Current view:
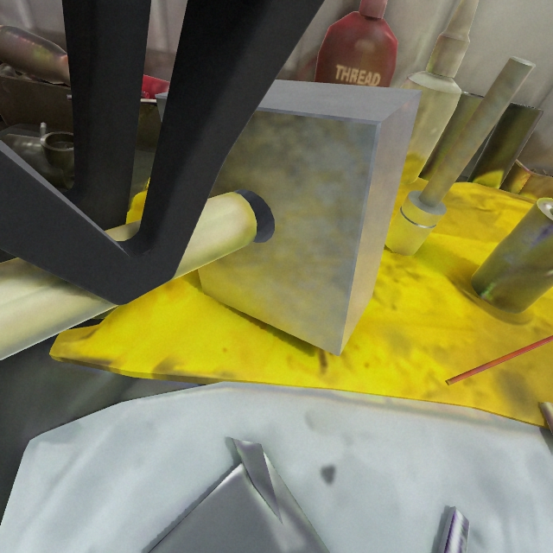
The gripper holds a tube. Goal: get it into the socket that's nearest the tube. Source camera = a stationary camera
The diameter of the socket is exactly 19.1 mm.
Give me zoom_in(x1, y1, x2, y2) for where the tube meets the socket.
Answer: zoom_in(180, 150, 300, 270)
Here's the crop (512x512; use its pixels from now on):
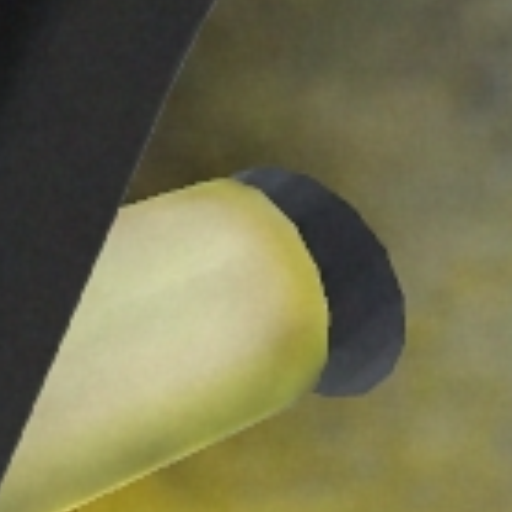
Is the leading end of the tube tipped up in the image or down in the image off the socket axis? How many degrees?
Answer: 12° down
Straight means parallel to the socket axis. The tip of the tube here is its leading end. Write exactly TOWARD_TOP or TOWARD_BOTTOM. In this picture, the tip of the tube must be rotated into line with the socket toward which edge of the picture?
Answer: TOWARD_TOP
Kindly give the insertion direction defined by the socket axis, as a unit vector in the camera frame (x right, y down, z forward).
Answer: [0.53, -0.56, 0.64]
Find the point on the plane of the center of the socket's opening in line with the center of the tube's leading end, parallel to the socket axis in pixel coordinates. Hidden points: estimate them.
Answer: (287, 269)
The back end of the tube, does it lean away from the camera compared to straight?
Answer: Yes
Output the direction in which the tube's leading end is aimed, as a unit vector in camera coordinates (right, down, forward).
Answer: [0.68, -0.41, 0.61]
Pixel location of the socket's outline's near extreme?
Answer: (375, 232)
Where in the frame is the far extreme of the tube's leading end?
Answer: (203, 335)
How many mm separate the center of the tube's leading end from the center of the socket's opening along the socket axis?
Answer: 4 mm
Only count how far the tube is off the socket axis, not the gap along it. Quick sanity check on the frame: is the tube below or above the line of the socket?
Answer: Above
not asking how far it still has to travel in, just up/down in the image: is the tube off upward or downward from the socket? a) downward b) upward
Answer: b
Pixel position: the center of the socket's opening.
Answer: (300, 287)
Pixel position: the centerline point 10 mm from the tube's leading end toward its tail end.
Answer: (147, 335)
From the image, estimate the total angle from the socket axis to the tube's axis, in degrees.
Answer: 13
